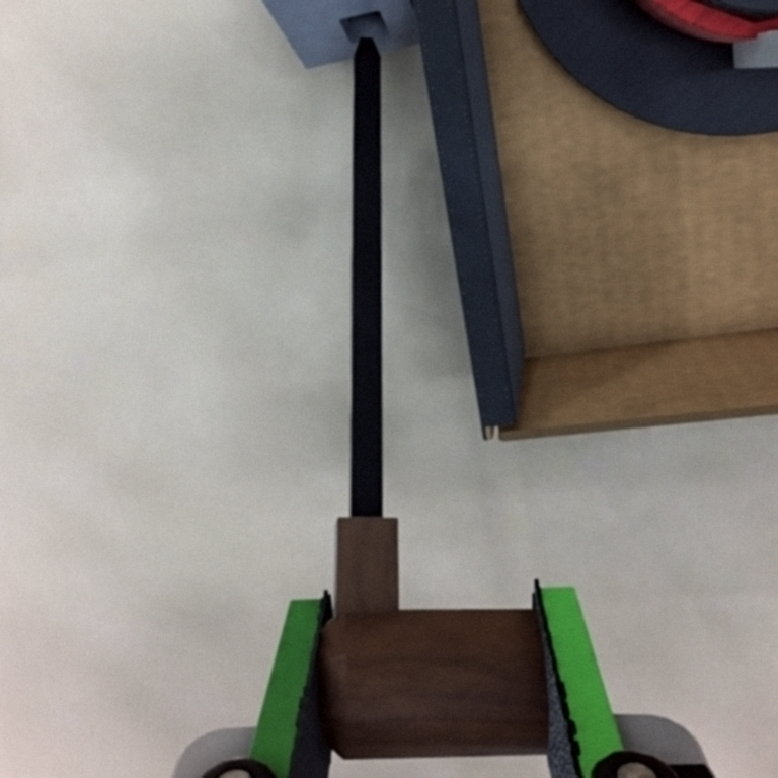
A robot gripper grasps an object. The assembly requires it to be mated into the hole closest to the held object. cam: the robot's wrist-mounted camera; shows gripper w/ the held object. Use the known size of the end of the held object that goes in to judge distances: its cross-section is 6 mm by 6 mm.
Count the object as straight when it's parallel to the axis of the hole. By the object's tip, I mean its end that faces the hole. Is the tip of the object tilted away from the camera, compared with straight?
Yes

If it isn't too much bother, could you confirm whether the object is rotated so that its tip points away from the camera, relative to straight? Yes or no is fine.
Yes

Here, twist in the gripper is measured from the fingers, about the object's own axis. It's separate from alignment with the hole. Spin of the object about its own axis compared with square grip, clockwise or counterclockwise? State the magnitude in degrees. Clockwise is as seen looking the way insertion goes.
10 deg clockwise

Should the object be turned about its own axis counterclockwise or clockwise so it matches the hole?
counterclockwise

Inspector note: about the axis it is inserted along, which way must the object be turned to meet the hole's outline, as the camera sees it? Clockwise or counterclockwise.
counterclockwise

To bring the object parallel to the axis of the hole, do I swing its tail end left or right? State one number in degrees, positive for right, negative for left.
4

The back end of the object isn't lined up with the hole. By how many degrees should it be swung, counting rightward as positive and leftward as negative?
+4°

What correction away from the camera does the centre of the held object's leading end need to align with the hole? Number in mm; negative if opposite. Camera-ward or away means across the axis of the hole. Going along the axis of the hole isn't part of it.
-2.4

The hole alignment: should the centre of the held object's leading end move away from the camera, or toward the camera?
toward

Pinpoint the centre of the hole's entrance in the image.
(364, 27)

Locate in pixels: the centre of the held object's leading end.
(366, 40)

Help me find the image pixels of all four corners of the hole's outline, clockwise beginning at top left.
(338, 19), (379, 10), (390, 35), (350, 43)

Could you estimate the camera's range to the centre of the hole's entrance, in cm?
19.5 cm

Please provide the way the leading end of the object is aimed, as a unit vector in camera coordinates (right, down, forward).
[-0.01, -0.96, 0.28]

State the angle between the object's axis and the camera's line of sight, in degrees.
51

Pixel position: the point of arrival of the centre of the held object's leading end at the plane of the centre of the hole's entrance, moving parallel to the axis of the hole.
(365, 34)

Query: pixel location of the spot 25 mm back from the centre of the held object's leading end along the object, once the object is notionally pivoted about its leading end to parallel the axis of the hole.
(374, 145)

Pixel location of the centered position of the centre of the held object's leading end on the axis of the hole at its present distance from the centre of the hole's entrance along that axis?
(365, 34)
